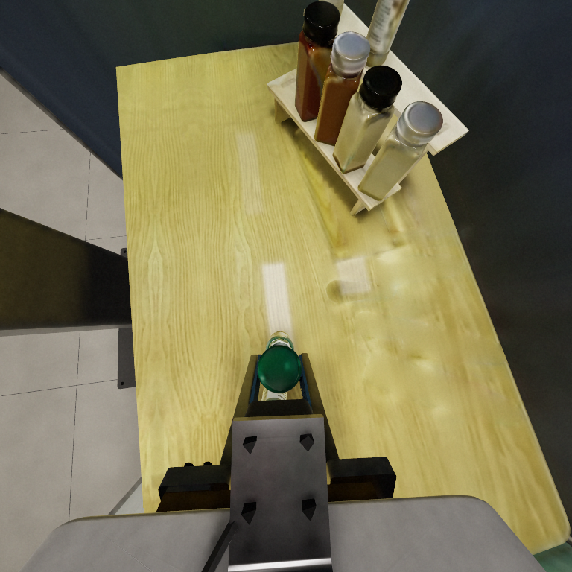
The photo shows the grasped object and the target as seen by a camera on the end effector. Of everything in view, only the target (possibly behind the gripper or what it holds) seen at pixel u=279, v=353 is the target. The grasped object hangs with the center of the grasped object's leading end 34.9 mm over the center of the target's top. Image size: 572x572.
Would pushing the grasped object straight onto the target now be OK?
Not yet. Tilt the grasped object's back end 23° down in the image, pivoting on its leading end. Move the grasped object 8.4 mm up in the image. Then push it straight on.
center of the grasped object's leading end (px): [279, 371]
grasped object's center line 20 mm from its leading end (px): [279, 367]
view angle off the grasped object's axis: 8°
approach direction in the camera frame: [-0.03, 0.17, 0.98]
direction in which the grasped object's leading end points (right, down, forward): [-0.03, 0.54, 0.84]
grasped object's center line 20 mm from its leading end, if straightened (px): [279, 378]
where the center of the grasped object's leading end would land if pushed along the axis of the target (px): [279, 362]
